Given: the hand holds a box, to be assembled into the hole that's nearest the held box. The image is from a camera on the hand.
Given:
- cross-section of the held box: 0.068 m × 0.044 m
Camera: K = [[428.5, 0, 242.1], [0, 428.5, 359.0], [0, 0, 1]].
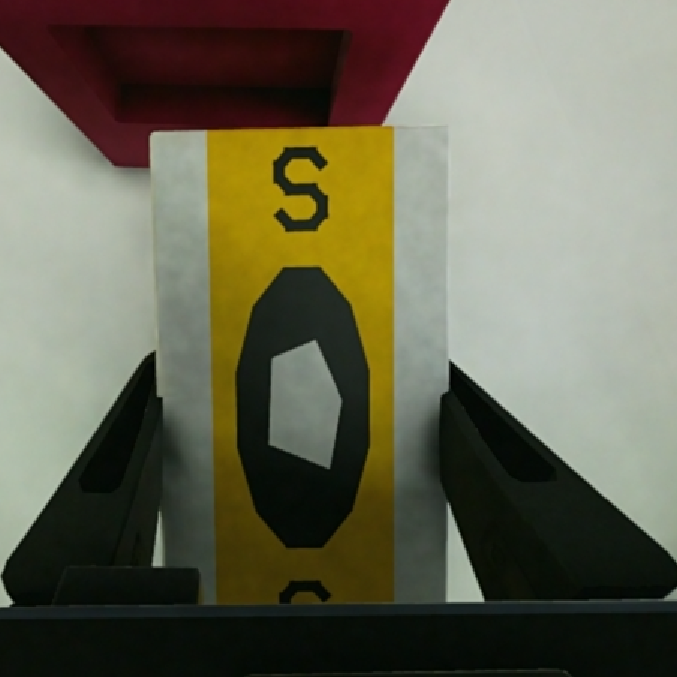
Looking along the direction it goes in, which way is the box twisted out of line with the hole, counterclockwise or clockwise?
It's twisted 3° clockwise out of line.
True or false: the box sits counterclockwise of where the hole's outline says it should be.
False.
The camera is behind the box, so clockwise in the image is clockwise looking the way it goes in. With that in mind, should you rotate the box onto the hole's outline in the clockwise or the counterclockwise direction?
Rotate it in the counterclockwise direction.
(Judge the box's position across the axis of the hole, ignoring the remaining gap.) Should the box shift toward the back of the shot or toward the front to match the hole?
Toward the back
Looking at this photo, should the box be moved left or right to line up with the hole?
It should be moved left.
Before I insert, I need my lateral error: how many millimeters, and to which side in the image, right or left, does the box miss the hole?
23.5 mm, right
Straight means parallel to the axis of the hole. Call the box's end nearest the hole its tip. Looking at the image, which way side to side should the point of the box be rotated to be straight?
Right
